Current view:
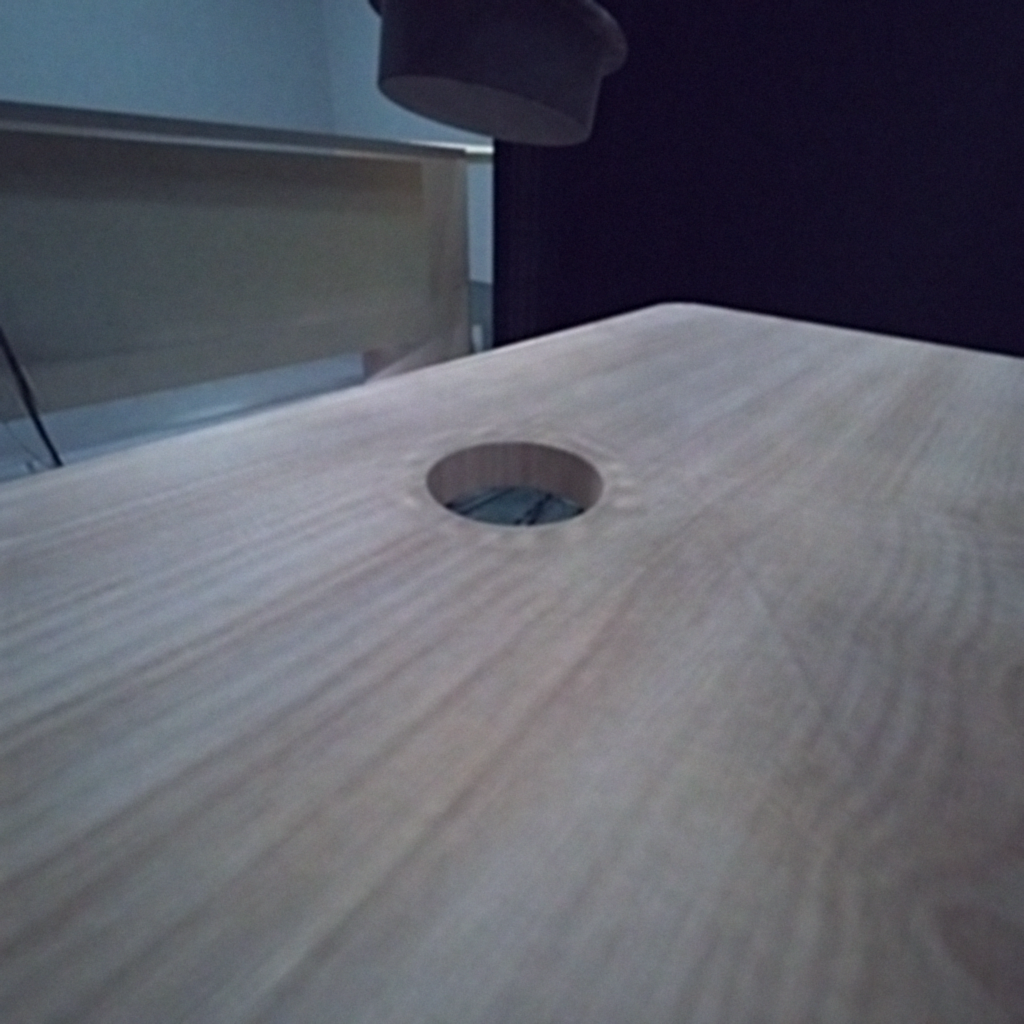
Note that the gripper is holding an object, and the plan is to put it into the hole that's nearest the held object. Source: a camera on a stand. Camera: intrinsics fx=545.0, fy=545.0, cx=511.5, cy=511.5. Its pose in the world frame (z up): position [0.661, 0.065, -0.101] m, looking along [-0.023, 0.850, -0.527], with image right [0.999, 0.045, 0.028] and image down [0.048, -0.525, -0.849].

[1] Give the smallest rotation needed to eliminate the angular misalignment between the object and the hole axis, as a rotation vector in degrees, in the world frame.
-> [7, -8, 0]
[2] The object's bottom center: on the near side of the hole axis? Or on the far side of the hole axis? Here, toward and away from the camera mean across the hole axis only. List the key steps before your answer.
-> Bottom at (485, 115), hole at (515, 476)
Gap along the axis ≈ 75.0 mm
Pushed straight in, it lands at (484, 454)
Its miss has a component of 21.3 px to the far side
Scale that way ≈ 1.73 px/mm
Offset = 21.3 / 1.73 = 12.3 mm
=> far side
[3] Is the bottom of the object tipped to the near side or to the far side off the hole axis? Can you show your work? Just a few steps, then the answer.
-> If it were straight, the object would be seen about 94° from end-on
It's seen about 101° from end-on
Its rear end leans 101 - 94 = 7° to the far side, so its bottom points to the near side
=> near side
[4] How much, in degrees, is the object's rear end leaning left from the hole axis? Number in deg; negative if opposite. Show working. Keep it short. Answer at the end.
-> Bottom at (485, 115)
10 mm back along its center line: (493, 53)
If it were straight, that would be at (485, 51)
The difference has a component of 7.9 px right
At about 5.23 px/mm, that's 7.9 / 5.23 = 1.5 mm
Its rear end leans asin(1.5 / 10) = 9° that way, so its bottom points left
=> -9
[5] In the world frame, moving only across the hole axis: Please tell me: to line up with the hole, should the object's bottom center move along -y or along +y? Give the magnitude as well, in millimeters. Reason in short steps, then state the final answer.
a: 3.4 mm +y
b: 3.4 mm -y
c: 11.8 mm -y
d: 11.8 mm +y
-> Move right ≈ 8.2 mm, along [1.00, 0.06, 0.00]
Move to the far side ≈ -12.3 mm, along [-0.06, 1.00, 0.00]
y: 8.2 × 0.06 + -12.3 × 1.0 = -11.8 mm
=> c
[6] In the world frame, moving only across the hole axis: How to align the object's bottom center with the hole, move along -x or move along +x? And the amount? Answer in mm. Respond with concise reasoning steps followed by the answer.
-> Move right ≈ 8.2 mm, along [1.00, 0.06, 0.00]
Move to the far side ≈ -12.3 mm, along [-0.06, 1.00, 0.00]
x: 8.2 × 1.0 + -12.3 × -0.06 = 8.9 mm
=> 8.9 mm +x
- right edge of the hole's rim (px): (603, 478)
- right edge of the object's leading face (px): (588, 138)
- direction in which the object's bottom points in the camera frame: [-0.18, 0.89, 0.41]
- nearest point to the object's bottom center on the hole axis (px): (528, 111)
